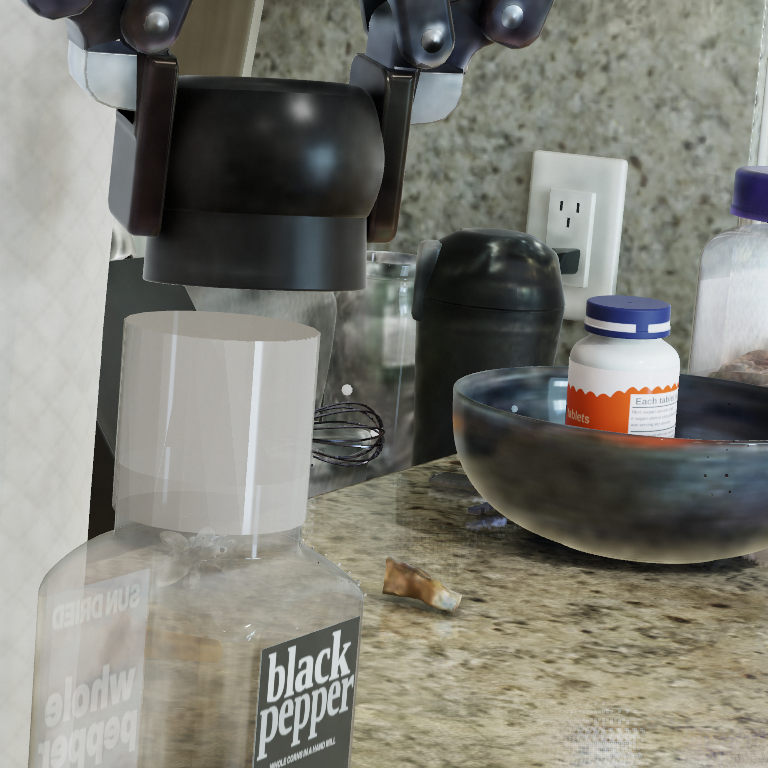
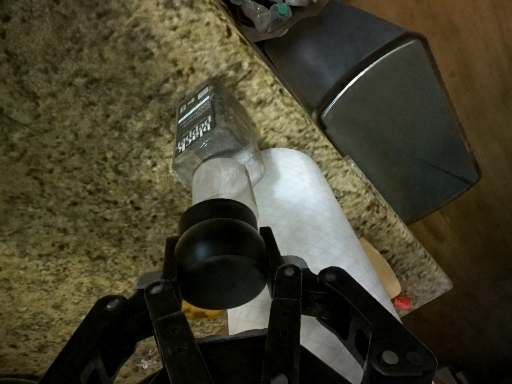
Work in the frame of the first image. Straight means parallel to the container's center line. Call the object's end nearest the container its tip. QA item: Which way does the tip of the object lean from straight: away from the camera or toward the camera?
The tip leans 4.3° toward the camera.
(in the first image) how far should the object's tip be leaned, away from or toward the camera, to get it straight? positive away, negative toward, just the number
+4.3°
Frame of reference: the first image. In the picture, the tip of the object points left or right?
right
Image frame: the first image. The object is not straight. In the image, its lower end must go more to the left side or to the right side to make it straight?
left
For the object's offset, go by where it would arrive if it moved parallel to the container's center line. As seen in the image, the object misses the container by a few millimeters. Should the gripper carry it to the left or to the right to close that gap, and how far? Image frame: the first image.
To the left, 6.2 mm
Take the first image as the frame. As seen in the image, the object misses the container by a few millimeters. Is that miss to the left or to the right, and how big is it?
To the right, 6.2 mm
